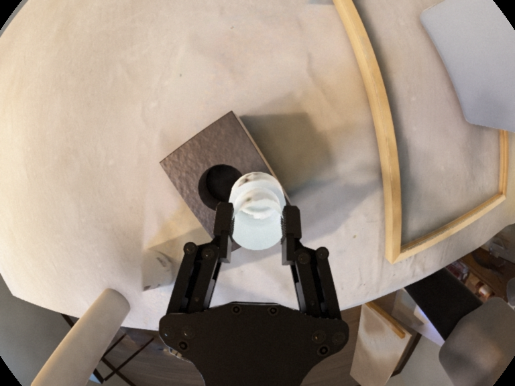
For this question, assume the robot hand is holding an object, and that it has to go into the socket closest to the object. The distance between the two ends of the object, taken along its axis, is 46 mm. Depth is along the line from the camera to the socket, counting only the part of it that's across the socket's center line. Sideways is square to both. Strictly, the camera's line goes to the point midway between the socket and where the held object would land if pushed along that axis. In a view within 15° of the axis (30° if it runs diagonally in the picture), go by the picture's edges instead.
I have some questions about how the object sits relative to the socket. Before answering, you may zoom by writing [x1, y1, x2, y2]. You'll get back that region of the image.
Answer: [140, 120, 360, 340]
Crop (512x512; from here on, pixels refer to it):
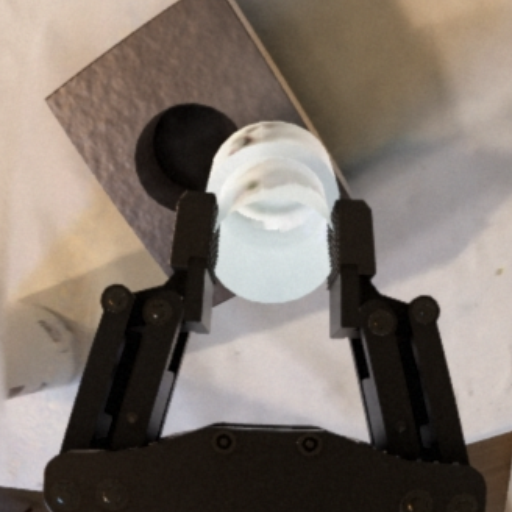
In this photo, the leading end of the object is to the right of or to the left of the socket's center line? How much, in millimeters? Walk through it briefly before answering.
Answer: Leading end at (271, 175), socket at (190, 160)
Gap along the axis ≈ 10.5 mm
Pushed straight in, it lands at (271, 166)
Its miss has a component of 79.2 px to the right
Scale that way ≈ 2.96 px/mm
Offset = 79.2 / 2.96 = 26.8 mm
So: 26.8 mm right
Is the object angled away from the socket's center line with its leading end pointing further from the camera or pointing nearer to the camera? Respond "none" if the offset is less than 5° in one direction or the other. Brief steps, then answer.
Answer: Leading end at (271, 175)
30 mm back along its center line: (271, 223)
If it were straight, that would be at (269, 207)
The difference has a component of 14.4 px further from the camera
At about 3.62 px/mm, that's 14.4 / 3.62 = 4.0 mm
Its tail end leans asin(4.0 / 30) = 8° that way, so its leading end points nearer to the camera
So: Nearer
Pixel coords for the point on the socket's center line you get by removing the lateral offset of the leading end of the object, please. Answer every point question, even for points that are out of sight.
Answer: (184, 168)
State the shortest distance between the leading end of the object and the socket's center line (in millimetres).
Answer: 27.9
